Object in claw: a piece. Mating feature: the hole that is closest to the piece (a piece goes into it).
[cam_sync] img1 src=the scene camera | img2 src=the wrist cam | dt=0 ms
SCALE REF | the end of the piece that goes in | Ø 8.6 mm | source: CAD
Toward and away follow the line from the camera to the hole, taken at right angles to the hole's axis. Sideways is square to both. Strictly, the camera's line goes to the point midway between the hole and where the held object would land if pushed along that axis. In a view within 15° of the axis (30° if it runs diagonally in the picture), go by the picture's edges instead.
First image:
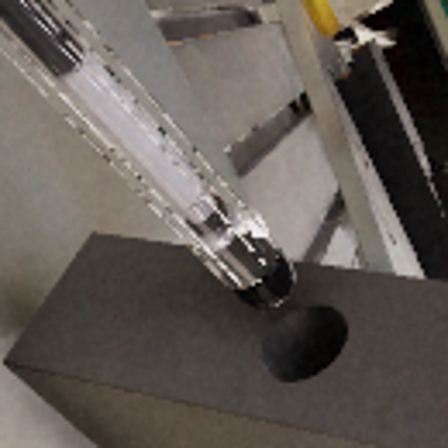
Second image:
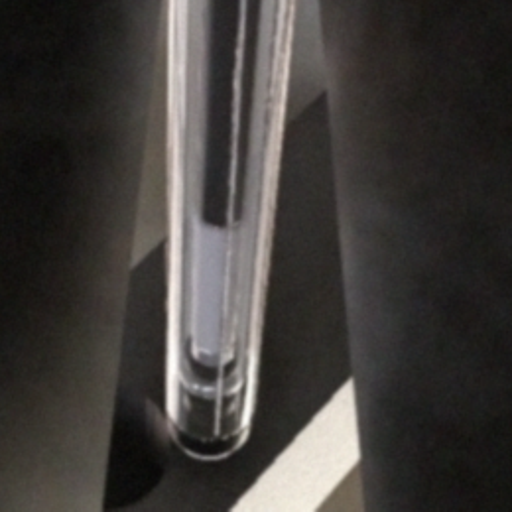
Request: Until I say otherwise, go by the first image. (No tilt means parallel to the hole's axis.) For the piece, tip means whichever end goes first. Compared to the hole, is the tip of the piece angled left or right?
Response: Right.
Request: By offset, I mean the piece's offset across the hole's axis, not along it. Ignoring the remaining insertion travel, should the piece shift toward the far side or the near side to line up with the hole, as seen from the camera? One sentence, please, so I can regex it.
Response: It should shift toward the near side.
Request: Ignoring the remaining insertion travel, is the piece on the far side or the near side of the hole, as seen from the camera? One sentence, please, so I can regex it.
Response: It is on the far side.
